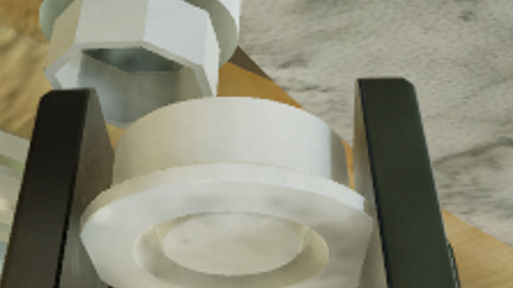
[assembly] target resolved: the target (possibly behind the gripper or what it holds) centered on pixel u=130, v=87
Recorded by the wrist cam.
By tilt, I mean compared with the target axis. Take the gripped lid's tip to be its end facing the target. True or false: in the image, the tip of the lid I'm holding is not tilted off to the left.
False
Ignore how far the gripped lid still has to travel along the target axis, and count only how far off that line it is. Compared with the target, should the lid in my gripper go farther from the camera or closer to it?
It should go farther from the camera.
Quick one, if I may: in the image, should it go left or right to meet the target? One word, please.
left
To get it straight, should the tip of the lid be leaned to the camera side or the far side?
Lean it 3° to the camera side.
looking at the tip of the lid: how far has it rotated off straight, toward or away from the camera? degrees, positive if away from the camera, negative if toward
+3°
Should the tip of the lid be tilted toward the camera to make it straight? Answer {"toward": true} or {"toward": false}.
{"toward": true}
